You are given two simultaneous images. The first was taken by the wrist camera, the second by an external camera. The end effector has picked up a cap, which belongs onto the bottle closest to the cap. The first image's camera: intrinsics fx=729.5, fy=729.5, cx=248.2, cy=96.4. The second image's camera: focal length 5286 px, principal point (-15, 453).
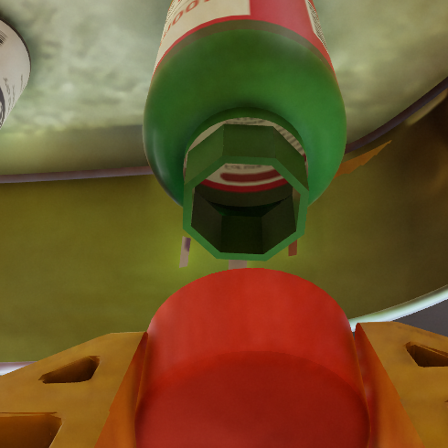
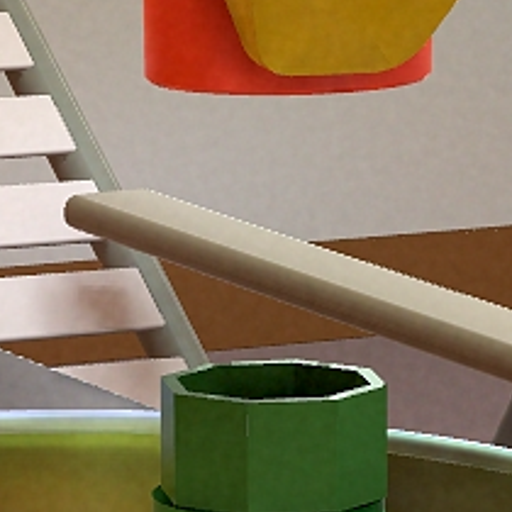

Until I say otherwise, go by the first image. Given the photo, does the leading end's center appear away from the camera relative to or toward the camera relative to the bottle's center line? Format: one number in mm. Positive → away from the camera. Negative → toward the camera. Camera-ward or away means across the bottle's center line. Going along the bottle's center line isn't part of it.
1.5

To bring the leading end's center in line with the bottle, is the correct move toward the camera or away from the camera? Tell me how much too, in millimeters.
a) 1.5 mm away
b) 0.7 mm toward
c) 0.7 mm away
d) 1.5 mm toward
d
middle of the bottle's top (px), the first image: (244, 210)
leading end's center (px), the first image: (249, 348)
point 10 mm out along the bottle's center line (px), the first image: (245, 248)
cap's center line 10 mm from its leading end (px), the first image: (251, 411)
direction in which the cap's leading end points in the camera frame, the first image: [-0.02, -0.43, 0.90]
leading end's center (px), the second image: (288, 77)
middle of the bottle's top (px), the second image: (273, 380)
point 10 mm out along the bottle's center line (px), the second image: (273, 277)
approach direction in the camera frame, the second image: [0.01, 0.98, 0.20]
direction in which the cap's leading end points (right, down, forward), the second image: [0.02, 0.98, 0.19]
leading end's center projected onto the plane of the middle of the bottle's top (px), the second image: (287, 378)
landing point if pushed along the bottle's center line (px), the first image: (246, 218)
